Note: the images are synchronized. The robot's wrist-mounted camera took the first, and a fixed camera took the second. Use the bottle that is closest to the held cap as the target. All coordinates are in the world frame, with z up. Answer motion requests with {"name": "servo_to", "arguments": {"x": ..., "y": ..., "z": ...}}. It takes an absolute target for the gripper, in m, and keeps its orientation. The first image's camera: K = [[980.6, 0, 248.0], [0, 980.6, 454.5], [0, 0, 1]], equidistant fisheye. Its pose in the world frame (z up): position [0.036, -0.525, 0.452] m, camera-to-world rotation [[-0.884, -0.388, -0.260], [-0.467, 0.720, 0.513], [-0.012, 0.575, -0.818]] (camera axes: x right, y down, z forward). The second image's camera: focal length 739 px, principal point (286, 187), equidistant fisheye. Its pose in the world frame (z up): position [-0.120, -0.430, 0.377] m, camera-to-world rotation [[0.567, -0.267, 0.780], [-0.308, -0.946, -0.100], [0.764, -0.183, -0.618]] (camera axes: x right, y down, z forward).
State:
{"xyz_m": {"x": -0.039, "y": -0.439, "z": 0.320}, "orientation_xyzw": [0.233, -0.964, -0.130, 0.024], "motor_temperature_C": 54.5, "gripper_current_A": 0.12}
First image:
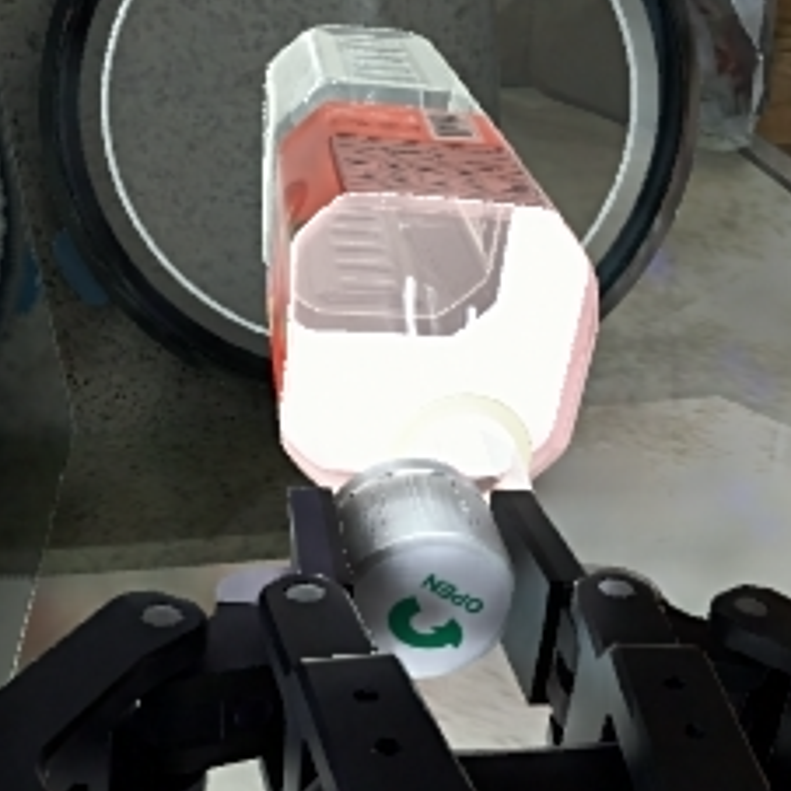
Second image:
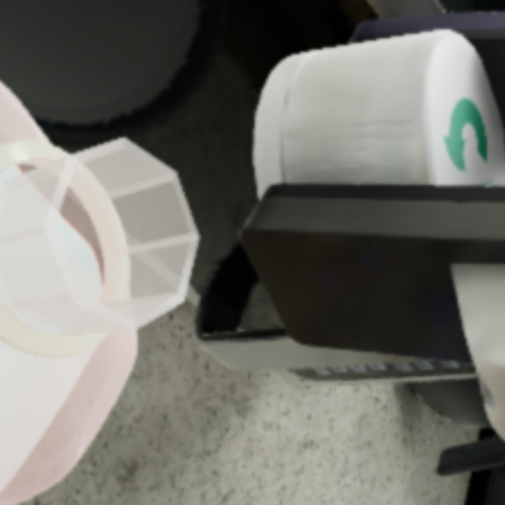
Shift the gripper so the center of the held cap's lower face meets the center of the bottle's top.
{"name": "servo_to", "arguments": {"x": -0.060, "y": -0.438, "z": 0.304}}
